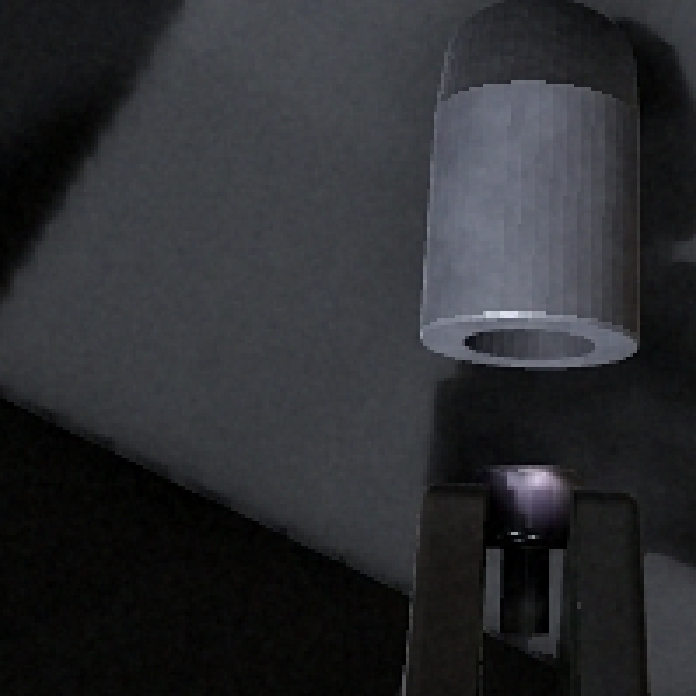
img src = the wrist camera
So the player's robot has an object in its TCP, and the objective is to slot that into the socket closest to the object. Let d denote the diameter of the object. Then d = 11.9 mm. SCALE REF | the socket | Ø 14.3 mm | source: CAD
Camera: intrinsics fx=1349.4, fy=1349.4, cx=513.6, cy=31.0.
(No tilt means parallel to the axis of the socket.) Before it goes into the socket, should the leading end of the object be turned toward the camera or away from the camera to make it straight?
away
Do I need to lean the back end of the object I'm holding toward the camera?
Yes.
